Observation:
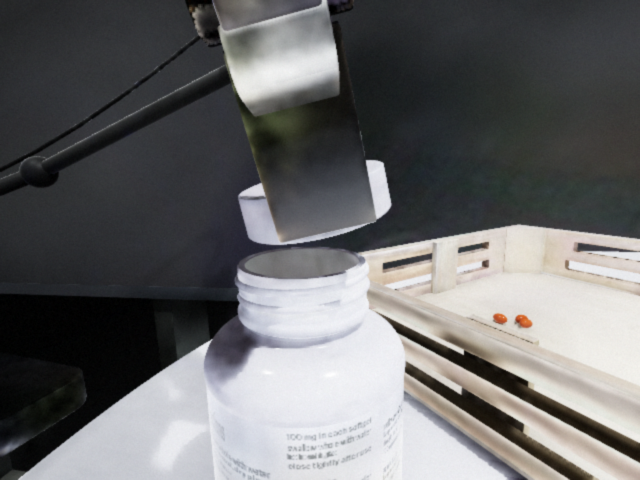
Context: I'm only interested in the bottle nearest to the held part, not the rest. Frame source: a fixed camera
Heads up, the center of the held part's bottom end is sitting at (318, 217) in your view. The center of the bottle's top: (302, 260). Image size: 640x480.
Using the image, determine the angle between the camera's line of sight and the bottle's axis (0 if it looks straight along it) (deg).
76°

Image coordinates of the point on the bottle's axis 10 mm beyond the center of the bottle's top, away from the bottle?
(301, 224)

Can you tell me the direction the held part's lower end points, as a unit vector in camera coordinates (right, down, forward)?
[0.22, 0.93, 0.31]

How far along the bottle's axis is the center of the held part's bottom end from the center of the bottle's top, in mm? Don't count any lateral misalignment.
11.4 mm

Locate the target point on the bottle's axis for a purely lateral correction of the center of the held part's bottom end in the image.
(300, 219)

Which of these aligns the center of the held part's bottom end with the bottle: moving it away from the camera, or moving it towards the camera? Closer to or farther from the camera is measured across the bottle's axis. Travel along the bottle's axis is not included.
Towards

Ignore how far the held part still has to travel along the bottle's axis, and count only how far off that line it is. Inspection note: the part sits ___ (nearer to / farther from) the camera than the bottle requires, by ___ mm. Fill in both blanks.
Farther from, 2.9 mm

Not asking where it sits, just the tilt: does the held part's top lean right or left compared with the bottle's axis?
Left

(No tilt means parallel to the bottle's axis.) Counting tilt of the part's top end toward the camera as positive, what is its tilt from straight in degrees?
7°

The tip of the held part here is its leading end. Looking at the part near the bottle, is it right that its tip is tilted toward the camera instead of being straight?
No
